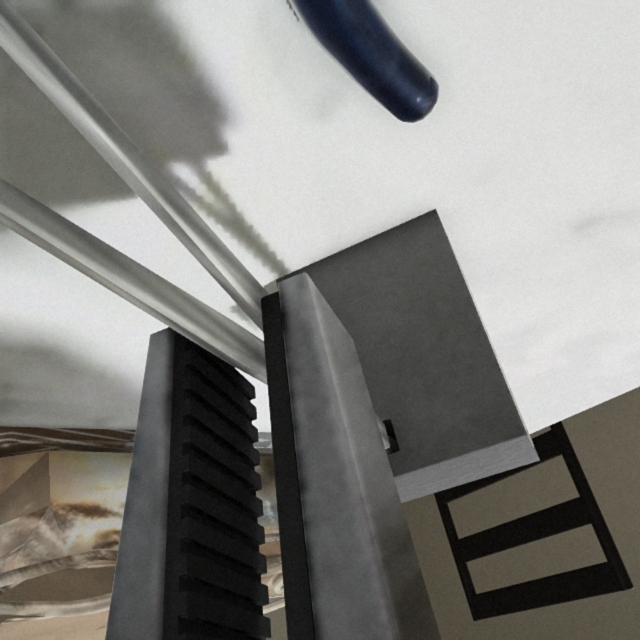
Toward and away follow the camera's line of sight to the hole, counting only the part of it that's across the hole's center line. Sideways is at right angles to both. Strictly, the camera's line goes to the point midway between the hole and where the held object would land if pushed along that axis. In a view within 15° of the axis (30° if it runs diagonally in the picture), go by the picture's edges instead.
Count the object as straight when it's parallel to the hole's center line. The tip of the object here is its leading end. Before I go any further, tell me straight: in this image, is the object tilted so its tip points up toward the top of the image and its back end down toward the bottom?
No
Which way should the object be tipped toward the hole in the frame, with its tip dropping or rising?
rising
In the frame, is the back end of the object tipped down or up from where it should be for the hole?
up
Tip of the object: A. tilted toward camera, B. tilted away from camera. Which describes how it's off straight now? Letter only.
A
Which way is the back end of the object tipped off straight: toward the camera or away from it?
The back end is tipped away from the camera.
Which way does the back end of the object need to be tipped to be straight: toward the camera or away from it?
The back end needs to be tipped toward the camera.
